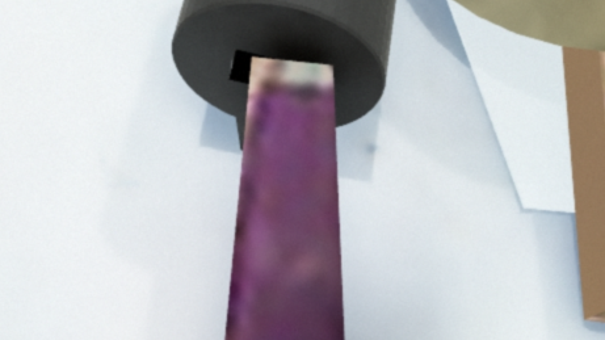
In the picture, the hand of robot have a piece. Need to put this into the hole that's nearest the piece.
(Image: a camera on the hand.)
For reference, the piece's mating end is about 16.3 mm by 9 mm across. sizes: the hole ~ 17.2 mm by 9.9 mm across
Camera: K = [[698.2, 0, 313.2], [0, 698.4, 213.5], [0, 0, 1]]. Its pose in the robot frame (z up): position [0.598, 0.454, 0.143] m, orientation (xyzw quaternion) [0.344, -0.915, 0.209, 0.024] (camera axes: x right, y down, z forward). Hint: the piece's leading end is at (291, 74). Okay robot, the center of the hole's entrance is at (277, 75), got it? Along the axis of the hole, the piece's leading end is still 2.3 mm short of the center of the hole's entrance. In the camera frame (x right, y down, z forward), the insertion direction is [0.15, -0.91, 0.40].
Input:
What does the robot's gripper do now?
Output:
Swing the piece's tail end 8° left, pivoting on its leading end. Turn it 7° clockwise, as seen from its tail end. Move the piece 2 mm left and 5 mm away from the camera. Then guide it straight in.

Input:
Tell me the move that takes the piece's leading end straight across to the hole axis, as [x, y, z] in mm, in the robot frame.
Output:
[1.8, 1.1, -4.7]

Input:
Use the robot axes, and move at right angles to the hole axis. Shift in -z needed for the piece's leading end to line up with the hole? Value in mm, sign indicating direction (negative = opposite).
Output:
5

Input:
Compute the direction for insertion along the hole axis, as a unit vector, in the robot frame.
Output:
[0.51, -0.86, 0.00]
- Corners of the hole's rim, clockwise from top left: (233, 48), (329, 71), (318, 100), (228, 79)
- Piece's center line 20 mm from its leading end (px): (288, 176)
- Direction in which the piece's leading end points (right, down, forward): [0.01, -0.91, 0.41]
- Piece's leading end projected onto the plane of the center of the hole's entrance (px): (293, 63)
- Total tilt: 8°
